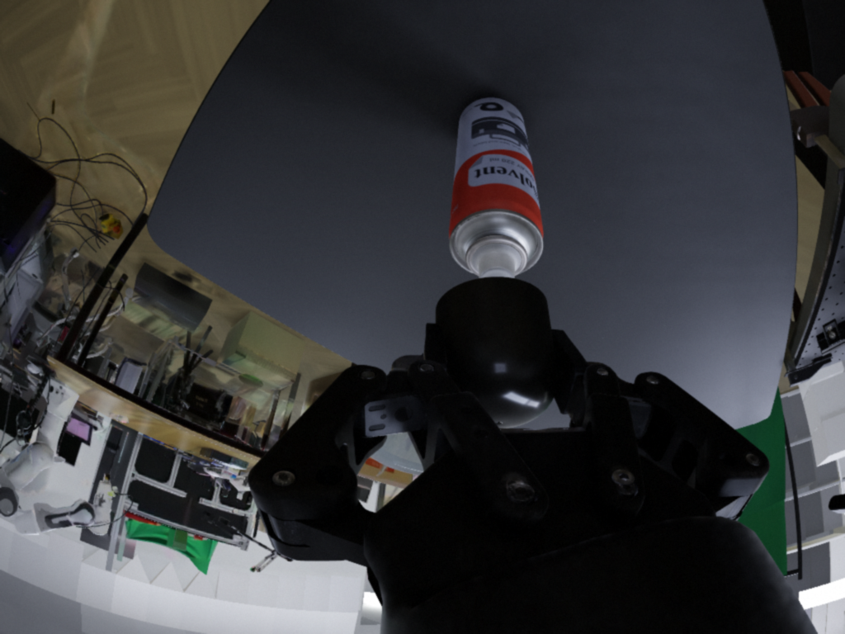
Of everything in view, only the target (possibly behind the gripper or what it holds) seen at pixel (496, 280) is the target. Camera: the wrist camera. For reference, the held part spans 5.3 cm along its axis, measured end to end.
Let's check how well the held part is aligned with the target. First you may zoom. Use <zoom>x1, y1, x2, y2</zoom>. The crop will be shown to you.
<zoom>390, 230, 620, 460</zoom>
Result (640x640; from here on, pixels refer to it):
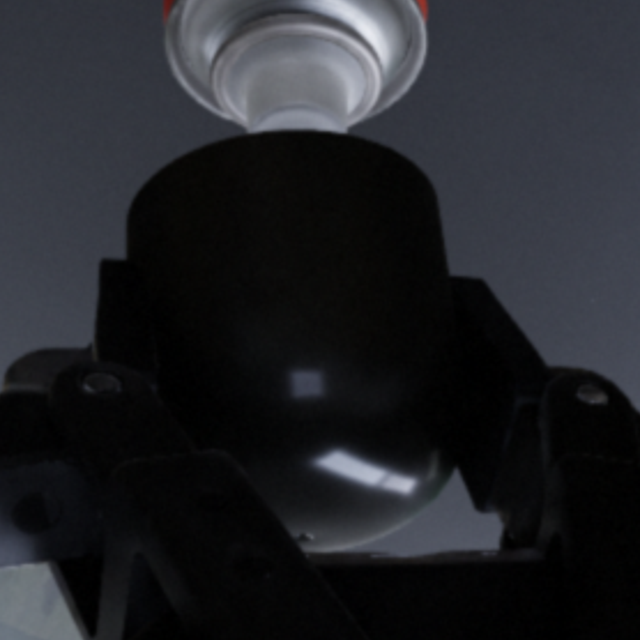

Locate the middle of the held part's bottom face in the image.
(283, 226)

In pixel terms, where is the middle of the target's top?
(297, 139)

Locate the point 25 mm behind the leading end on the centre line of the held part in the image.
(292, 362)

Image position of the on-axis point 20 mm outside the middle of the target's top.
(297, 232)

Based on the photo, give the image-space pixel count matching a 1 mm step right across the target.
5.6

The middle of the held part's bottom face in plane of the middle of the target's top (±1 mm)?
no

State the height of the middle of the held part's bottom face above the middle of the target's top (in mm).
20.0 mm

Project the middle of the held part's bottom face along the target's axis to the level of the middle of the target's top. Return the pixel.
(283, 134)

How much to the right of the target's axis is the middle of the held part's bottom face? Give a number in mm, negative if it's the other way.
-2.4

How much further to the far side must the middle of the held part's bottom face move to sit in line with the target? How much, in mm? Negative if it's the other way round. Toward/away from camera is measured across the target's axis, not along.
1.4

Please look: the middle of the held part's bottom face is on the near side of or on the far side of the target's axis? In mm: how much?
near side, 1.4 mm

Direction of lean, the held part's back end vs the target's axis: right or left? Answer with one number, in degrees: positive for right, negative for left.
4

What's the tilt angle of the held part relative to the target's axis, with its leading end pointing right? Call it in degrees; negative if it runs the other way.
-4

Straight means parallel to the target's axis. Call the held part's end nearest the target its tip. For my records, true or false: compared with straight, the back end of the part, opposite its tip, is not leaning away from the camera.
False
